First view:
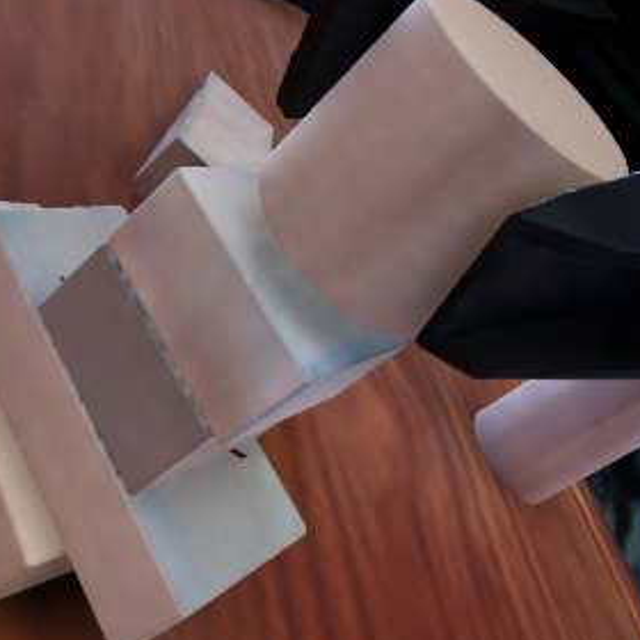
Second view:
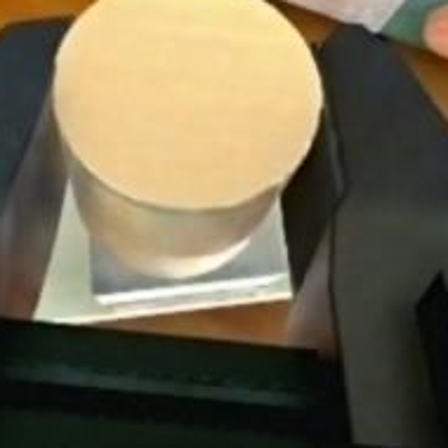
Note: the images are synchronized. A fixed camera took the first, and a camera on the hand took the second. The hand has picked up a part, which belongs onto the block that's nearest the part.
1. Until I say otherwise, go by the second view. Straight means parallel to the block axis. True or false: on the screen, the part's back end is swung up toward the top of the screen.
True
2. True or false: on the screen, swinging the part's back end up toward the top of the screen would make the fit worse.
True
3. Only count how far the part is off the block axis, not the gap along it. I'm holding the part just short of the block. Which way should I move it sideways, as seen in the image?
Right.
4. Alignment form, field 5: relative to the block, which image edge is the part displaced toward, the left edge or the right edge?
Left edge
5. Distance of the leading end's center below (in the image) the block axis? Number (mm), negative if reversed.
0.0
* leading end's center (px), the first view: (349,239)
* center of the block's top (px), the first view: (302,258)
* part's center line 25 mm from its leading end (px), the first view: (496,106)
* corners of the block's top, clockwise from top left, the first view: (176,164), (295,168), (414,342), (311,383)
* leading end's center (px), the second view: (171,176)
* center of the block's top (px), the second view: (181,189)
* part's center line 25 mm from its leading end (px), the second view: (184,97)
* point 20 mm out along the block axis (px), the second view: (191,150)
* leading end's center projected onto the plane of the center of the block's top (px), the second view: (168,189)
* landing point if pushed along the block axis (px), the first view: (309,271)
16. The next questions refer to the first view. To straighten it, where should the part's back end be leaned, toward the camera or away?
It should be leaned away from the camera.
